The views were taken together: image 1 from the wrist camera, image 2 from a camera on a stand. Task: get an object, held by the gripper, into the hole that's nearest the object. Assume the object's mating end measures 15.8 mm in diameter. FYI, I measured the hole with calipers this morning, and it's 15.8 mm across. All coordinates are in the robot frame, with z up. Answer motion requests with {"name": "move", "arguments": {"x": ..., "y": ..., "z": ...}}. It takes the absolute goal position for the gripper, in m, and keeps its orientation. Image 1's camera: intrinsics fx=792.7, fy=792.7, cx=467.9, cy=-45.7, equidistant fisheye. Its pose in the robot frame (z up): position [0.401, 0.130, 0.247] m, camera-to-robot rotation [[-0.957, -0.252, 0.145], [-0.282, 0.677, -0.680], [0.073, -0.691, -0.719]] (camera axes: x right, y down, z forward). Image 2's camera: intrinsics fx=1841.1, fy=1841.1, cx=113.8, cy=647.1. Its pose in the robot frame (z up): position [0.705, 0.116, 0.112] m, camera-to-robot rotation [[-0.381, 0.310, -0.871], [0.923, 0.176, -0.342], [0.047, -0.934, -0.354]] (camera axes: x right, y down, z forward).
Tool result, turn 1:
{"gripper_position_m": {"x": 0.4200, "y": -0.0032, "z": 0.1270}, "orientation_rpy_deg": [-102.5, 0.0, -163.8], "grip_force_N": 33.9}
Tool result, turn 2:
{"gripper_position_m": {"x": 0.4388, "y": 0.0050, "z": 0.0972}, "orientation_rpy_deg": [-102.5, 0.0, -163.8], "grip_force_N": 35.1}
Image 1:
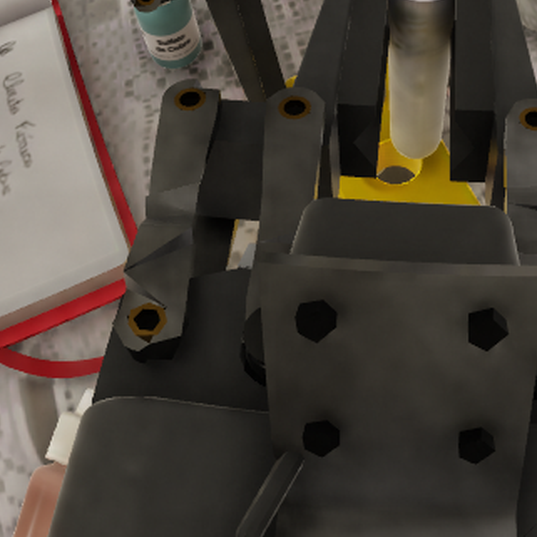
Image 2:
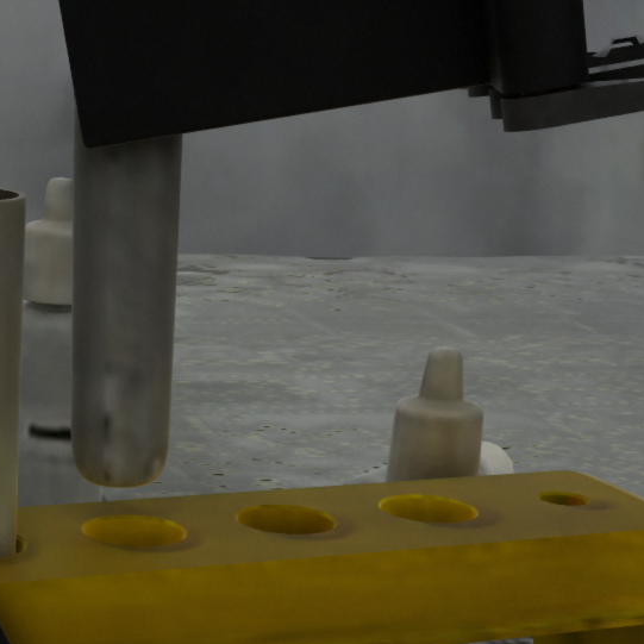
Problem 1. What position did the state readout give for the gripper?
{"x": 0.4388, "y": 0.0050, "z": 0.0972}
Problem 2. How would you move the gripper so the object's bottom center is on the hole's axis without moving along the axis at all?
{"name": "move", "arguments": {"x": 0.4437, "y": 0.0099, "z": 0.0972}}
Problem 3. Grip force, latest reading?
35.1 N
